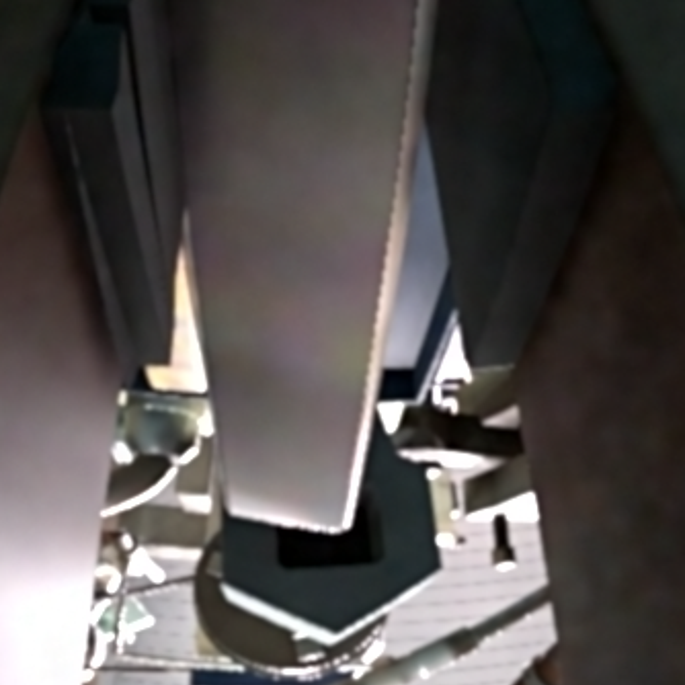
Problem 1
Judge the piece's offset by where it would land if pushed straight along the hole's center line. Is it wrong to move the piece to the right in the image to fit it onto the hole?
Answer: No

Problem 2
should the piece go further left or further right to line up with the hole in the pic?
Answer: further right

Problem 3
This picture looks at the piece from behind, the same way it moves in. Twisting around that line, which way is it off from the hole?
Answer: Clockwise.

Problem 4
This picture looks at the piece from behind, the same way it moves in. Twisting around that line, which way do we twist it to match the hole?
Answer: Counterclockwise.

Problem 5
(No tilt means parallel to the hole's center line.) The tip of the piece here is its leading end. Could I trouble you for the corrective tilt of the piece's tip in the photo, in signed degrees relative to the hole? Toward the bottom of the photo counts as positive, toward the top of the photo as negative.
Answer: -7°

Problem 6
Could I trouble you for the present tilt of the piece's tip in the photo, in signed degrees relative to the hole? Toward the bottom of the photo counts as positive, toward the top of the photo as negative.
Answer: +7°
